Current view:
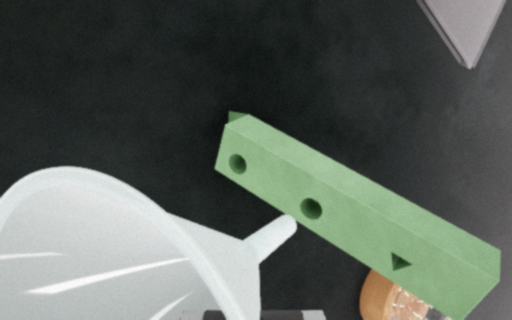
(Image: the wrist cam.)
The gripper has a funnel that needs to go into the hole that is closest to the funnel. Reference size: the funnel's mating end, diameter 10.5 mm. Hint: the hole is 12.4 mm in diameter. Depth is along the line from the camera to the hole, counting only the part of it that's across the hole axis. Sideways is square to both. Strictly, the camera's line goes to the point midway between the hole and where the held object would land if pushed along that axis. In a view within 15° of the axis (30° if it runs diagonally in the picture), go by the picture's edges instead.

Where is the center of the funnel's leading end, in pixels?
(286, 224)
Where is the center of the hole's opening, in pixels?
(310, 208)
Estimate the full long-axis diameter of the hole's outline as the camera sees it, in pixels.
24 px
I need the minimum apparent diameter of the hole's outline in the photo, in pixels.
19 px
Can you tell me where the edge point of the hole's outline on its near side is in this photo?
(317, 202)
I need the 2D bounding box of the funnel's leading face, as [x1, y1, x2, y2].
[277, 214, 296, 235]
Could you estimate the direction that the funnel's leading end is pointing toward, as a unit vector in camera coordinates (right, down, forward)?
[0.47, -0.14, 0.87]
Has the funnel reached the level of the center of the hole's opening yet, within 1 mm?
no
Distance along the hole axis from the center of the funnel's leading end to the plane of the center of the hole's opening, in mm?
22.2 mm
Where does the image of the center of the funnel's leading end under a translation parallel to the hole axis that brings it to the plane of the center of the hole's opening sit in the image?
(306, 204)
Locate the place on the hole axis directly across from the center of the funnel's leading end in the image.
(291, 229)
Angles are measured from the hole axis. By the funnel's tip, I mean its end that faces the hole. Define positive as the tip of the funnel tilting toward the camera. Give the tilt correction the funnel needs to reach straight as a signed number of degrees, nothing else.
12
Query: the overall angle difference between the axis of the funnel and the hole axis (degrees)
13°
